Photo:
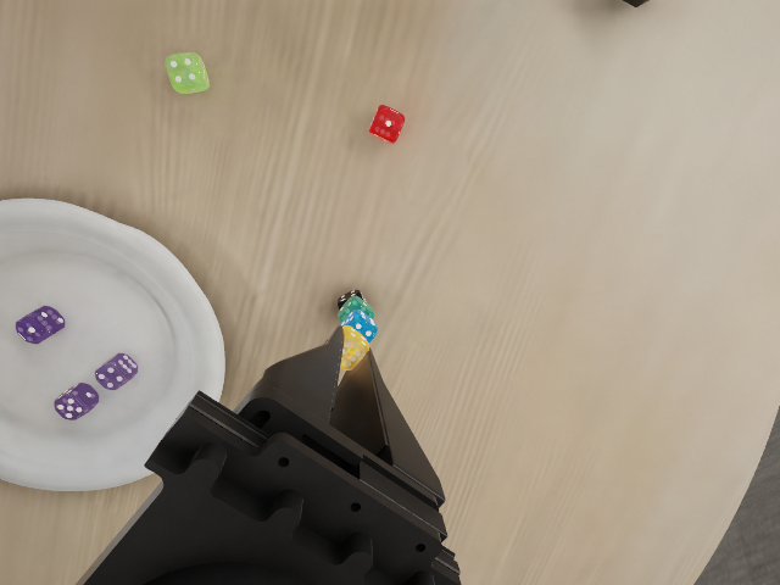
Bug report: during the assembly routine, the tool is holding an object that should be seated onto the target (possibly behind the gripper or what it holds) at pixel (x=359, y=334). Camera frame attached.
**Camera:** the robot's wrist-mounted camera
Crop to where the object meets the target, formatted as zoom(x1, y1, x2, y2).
zoom(290, 270, 420, 400)
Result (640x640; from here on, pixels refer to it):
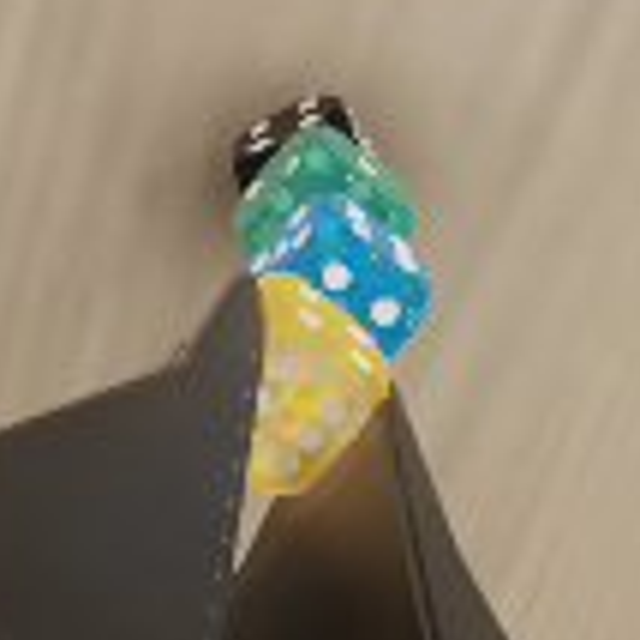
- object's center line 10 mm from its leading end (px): (282, 397)
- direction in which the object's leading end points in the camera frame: [-0.09, -0.27, 0.96]
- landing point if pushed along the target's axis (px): (278, 320)
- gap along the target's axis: 8.0 mm
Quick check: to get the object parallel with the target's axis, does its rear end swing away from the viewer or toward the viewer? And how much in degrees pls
away, 1°
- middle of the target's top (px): (340, 317)
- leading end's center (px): (282, 353)
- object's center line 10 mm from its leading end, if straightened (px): (287, 397)
